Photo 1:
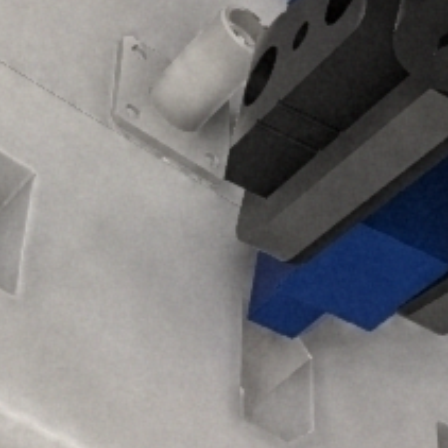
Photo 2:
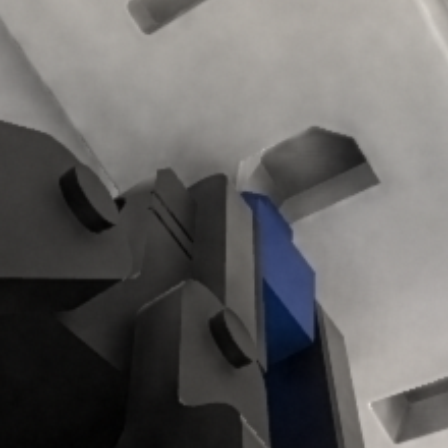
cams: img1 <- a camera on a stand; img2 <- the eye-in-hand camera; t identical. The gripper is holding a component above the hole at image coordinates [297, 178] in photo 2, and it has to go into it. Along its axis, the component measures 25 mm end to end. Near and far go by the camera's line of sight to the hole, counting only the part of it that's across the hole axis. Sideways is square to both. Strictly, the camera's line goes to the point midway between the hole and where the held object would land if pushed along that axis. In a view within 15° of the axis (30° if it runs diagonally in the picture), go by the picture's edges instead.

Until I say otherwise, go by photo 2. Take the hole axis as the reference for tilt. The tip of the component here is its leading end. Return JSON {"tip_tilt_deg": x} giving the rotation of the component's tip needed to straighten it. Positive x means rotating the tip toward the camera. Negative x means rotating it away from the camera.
{"tip_tilt_deg": 9}
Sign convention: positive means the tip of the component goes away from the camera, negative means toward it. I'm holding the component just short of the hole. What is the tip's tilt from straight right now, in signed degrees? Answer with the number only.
9
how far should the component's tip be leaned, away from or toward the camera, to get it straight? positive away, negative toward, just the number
-9°
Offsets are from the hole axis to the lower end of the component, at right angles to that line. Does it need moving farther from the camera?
No.
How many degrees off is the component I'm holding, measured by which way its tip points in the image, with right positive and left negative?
-13°
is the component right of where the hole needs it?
no
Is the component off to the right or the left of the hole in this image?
The left
